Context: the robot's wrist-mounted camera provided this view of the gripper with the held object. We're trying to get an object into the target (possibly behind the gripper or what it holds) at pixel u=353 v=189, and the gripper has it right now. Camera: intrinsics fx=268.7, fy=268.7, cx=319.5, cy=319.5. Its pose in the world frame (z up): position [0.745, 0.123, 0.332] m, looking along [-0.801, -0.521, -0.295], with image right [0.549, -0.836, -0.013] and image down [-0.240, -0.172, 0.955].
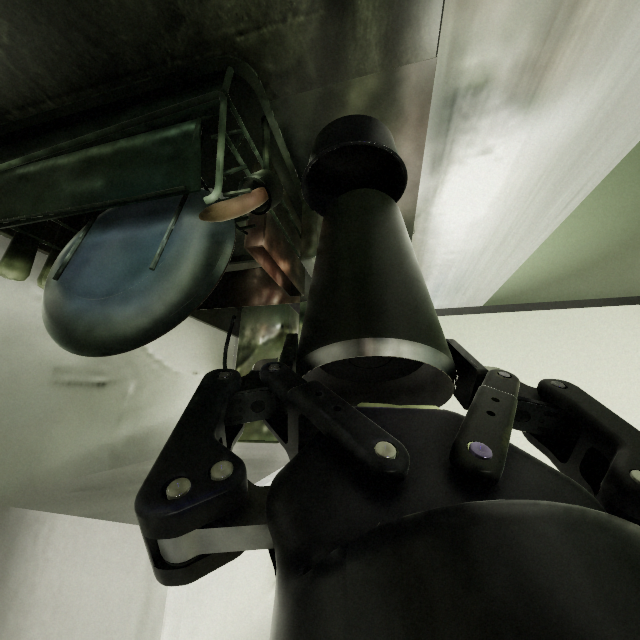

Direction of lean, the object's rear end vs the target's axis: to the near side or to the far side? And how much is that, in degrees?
Near side, 22.9 degrees
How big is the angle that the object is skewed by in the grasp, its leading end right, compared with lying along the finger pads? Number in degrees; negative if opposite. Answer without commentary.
2.1
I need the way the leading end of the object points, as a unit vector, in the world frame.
[-0.30, -0.25, -0.92]
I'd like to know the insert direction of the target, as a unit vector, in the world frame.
[0.00, 0.00, -1.00]
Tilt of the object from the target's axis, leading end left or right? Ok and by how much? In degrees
Left, 0.9 degrees
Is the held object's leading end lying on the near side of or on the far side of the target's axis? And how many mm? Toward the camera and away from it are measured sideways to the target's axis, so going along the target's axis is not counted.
Far side, 28 mm
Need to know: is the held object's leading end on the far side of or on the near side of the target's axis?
Far side
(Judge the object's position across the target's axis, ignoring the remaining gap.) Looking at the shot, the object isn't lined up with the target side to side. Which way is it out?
Right
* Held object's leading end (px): (361, 228)
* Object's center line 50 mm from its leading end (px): (363, 263)
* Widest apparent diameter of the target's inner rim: 101 px
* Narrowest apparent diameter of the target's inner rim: 76 px
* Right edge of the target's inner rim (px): (404, 184)
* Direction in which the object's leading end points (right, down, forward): [0.06, -0.77, 0.64]
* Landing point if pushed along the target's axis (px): (360, 211)
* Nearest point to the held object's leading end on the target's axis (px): (353, 207)
